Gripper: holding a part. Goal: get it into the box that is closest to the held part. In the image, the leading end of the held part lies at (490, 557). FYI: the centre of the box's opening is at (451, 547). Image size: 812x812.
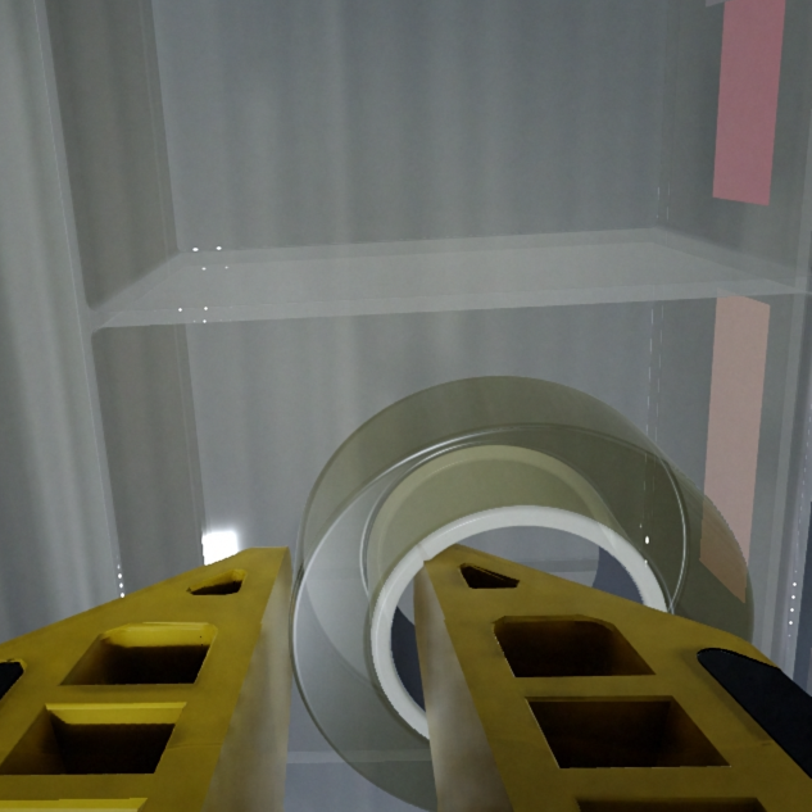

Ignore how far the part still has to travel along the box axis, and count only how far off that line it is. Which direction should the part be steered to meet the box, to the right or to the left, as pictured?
It should be steered to the left.
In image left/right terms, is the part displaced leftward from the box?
No
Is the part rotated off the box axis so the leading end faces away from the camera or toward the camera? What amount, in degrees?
toward, 1°
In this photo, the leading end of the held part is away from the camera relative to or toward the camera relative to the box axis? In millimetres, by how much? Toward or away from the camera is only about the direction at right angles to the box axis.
away, 2.8 mm
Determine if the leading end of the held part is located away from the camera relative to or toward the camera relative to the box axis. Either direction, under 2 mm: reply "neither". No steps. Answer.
away
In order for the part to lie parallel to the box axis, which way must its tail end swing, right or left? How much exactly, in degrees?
0°
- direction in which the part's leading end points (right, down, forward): [0.03, -0.25, 0.97]
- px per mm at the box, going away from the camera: 6.5
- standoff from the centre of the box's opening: 0.5 mm
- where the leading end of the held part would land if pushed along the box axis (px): (489, 555)
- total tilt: 1°
